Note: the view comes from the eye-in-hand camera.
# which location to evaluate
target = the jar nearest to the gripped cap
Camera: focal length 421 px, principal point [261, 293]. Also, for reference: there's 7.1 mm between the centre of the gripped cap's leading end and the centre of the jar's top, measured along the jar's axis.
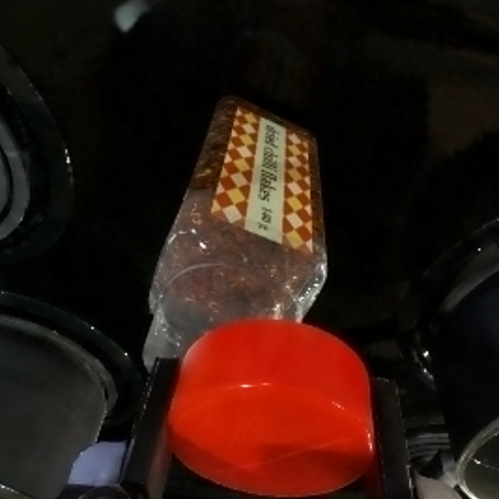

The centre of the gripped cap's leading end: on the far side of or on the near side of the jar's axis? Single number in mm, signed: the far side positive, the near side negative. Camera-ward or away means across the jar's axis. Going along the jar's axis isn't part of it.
-5.6
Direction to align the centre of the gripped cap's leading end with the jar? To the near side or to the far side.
Far side
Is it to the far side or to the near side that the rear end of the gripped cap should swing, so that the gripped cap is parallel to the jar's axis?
Far side
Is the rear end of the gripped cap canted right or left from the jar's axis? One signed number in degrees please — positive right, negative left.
-2
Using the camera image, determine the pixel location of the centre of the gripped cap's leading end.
[273, 383]
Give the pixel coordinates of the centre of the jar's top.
[220, 368]
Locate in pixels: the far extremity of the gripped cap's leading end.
[263, 433]
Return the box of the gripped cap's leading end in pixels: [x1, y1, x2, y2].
[182, 317, 368, 434]
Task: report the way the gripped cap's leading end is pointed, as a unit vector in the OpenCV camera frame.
[0.10, -0.65, 0.75]
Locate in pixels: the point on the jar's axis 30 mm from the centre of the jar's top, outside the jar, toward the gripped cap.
[204, 460]
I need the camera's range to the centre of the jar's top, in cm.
13.9 cm
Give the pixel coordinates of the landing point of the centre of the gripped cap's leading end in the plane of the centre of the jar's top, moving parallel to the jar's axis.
[274, 364]
